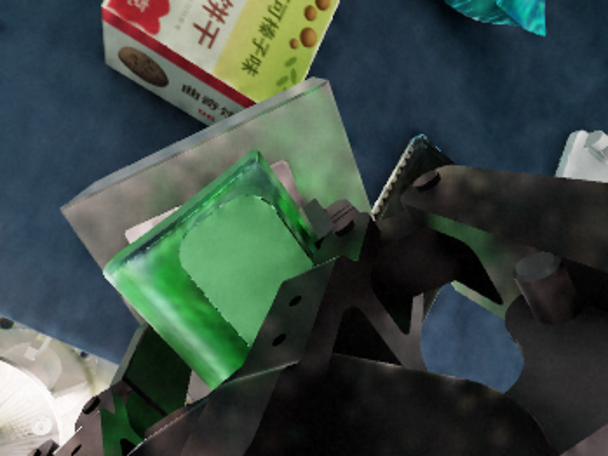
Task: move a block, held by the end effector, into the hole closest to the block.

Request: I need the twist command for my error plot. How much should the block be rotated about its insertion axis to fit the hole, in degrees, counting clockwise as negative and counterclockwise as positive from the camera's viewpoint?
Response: -12°
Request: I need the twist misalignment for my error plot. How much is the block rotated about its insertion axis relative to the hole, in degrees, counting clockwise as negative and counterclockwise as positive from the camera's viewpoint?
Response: 12°
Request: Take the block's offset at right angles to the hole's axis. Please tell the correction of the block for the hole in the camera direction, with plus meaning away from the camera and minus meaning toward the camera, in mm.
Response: +5.5 mm
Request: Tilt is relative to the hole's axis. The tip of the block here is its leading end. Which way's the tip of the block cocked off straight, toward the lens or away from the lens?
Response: Away
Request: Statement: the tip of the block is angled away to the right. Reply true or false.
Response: true
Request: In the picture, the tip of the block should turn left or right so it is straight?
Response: left
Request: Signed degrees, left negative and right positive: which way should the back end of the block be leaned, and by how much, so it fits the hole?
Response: +2°
